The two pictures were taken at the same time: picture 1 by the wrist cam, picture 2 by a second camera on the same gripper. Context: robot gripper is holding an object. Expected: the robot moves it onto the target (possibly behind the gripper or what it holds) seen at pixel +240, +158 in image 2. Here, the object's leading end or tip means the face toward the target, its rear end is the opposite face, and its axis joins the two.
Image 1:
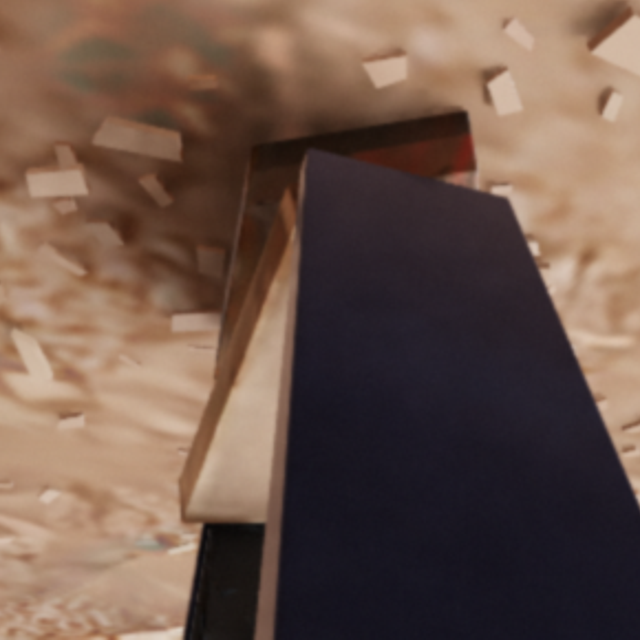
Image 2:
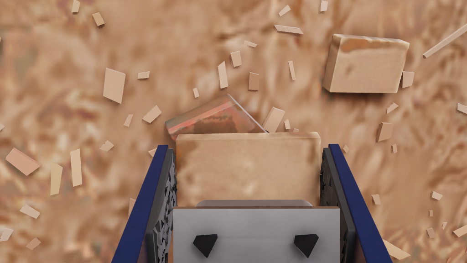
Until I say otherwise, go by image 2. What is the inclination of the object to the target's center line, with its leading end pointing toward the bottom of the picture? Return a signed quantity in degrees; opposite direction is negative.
+7
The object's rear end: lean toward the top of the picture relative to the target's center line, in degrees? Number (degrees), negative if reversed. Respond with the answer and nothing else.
+7
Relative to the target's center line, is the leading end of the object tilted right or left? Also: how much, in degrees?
right, 15°
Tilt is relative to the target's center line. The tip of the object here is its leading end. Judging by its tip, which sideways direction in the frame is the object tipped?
Right
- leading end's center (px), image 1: [324, 353]
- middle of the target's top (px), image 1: [327, 283]
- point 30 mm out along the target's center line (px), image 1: [326, 451]
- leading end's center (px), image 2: [247, 174]
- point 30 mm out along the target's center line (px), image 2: [261, 191]
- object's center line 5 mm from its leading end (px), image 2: [248, 179]
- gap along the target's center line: 14.3 mm
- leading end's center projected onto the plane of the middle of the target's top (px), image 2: [238, 159]
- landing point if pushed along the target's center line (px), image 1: [325, 279]
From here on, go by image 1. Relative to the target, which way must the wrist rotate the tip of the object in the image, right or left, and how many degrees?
Right, 11 degrees
